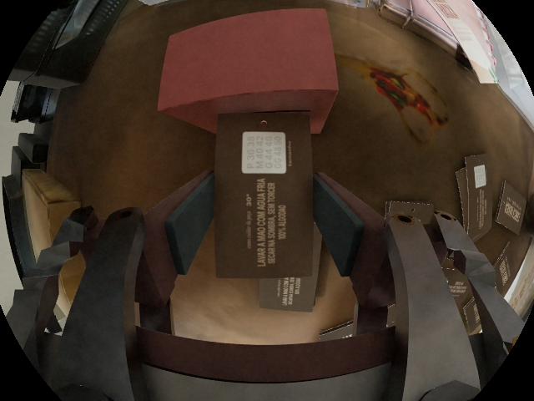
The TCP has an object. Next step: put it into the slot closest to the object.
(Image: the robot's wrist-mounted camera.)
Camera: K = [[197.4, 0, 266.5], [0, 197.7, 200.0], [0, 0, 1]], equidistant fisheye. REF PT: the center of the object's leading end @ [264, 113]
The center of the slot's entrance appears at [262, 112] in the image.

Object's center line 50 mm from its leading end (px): [264, 206]

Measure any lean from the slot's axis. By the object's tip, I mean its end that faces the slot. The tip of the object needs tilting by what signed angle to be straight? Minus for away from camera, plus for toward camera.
+10.2°

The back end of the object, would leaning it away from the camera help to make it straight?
Yes
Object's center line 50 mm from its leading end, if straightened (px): [264, 204]
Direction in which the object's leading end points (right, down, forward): [0.00, -1.00, 0.04]

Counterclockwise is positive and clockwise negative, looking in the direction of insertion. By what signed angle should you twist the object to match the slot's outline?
+13.0°

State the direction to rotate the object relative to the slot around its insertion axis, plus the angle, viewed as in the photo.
counterclockwise, 13.0°
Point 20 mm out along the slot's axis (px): [262, 148]

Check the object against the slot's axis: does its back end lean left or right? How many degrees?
Left, 0.5 deg

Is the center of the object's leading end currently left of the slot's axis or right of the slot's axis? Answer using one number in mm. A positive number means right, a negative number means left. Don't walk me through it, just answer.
0.7
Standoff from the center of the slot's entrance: 0.5 mm
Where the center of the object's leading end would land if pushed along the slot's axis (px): [264, 112]
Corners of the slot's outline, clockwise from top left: [217, 116], [310, 109], [310, 111], [219, 117]
